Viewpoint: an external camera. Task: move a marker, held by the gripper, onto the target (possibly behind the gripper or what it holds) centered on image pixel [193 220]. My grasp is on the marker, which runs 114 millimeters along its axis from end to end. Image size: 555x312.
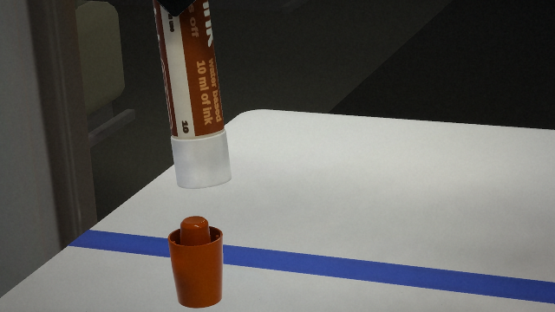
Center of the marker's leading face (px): (204, 181)
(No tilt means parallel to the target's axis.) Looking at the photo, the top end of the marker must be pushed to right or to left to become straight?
right
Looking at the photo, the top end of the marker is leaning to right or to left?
left
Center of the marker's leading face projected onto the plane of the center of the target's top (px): (207, 214)
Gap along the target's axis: 11.5 mm
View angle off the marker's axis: 76.0°
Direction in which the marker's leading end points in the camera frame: [0.12, 0.97, 0.23]
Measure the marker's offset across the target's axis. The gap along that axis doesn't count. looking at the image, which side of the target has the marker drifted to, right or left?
right
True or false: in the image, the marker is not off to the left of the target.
True
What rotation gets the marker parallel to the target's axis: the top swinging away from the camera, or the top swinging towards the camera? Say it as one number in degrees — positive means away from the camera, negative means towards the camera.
-6.4
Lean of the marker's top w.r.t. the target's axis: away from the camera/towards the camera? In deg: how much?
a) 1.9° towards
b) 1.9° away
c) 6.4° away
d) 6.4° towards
c
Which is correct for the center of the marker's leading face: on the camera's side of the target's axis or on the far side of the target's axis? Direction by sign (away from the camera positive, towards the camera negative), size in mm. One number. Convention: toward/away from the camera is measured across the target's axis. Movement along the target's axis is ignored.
+3.9
